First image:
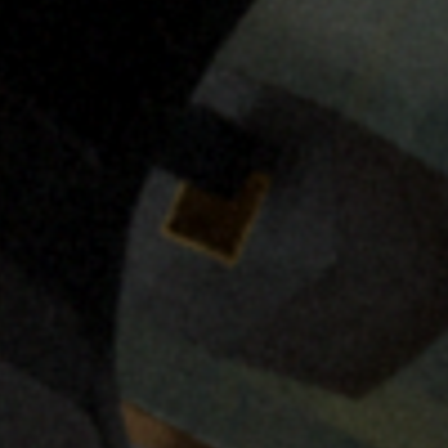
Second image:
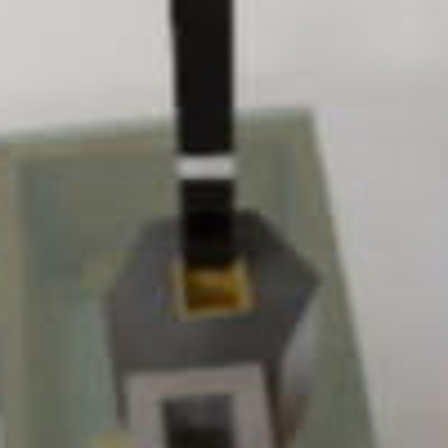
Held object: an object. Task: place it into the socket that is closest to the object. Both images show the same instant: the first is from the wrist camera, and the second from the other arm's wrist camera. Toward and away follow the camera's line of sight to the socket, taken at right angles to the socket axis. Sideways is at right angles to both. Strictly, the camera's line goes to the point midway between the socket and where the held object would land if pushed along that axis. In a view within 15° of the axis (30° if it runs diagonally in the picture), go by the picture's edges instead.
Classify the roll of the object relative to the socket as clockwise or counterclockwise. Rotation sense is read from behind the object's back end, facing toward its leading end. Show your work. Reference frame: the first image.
Across its leading end, its midline runs from (217, 189) to (248, 134)
Matched to the socket, that would run from (219, 190) to (245, 132)
So it's rolled about 6° clockwise
Final answer: clockwise
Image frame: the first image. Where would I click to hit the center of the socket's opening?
(215, 205)
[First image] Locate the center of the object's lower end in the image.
(232, 161)
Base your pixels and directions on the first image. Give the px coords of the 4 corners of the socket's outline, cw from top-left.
(199, 151), (267, 180), (232, 261), (164, 230)
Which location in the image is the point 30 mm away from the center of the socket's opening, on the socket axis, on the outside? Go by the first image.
(90, 150)
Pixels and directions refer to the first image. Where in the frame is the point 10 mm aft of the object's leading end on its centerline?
(194, 142)
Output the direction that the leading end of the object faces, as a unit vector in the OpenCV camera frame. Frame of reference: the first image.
[0.55, 0.26, 0.79]
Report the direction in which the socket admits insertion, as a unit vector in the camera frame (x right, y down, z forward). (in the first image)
[0.56, 0.25, 0.79]
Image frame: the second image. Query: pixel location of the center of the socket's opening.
(212, 285)
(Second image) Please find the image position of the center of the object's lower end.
(209, 256)
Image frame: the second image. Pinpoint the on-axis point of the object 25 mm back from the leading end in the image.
(206, 161)
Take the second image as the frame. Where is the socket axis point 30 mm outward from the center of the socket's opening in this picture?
(209, 171)
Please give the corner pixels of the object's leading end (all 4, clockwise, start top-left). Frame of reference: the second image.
(187, 239), (231, 239), (232, 274), (187, 274)
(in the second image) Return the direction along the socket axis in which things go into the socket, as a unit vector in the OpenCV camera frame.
[0.05, 0.50, 0.87]
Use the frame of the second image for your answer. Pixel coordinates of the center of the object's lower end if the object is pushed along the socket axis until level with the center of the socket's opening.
(209, 259)
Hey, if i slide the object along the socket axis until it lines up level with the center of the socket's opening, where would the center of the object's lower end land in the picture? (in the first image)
(235, 163)
